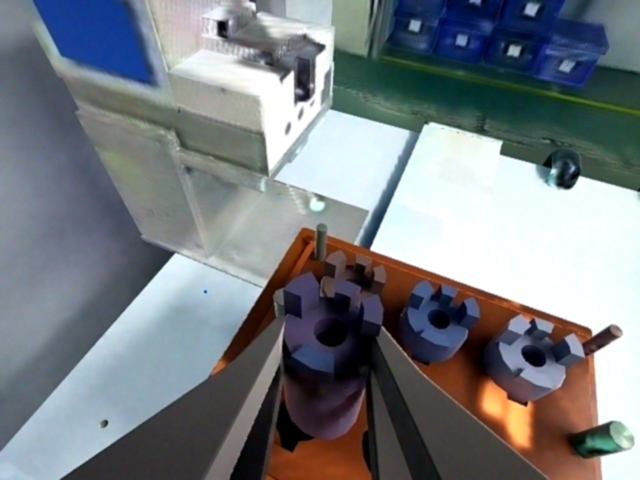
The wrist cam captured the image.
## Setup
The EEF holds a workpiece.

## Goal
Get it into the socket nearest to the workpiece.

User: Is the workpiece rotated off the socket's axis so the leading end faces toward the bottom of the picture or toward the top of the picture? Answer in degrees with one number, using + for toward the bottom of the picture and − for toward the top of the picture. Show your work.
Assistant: Leading end at [323, 401]
50 mm back along its center line: [327, 333]
If it were straight, that would be at [330, 352]
The difference has a component of 20.3 px toward the top of the picture
At about 3.26 px/mm, that's 20.3 / 3.26 = 6.2 mm
Its tail end leans asin(6.2 / 50) = 7° that way, so its leading end points toward the bottom of the picture
Answer: +7
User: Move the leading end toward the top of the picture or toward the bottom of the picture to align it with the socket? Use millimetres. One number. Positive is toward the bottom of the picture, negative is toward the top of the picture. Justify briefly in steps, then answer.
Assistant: Leading end at [323, 401], socket at [301, 406]
Gap along the axis ≈ 10.6 mm
Pushed straight in, it lands at [321, 408]
Its miss has a component of 1.1 px toward the bottom of the picture
Scale that way ≈ 2.55 px/mm
Offset = 1.1 / 2.55 = 0.4 mm
Answer: -0.4
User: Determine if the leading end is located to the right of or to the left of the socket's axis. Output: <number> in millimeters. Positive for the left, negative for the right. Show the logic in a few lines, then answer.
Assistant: Leading end at [323, 401], socket at [301, 406]
Gap along the axis ≈ 10.6 mm
Pushed straight in, it lands at [321, 408]
Its miss has a component of 20.6 px to the right
Scale that way ≈ 2.38 px/mm
Offset = 20.6 / 2.38 = 8.7 mm
Answer: -8.7
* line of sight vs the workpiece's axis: 22°
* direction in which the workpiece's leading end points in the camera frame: [-0.02, 0.72, 0.69]
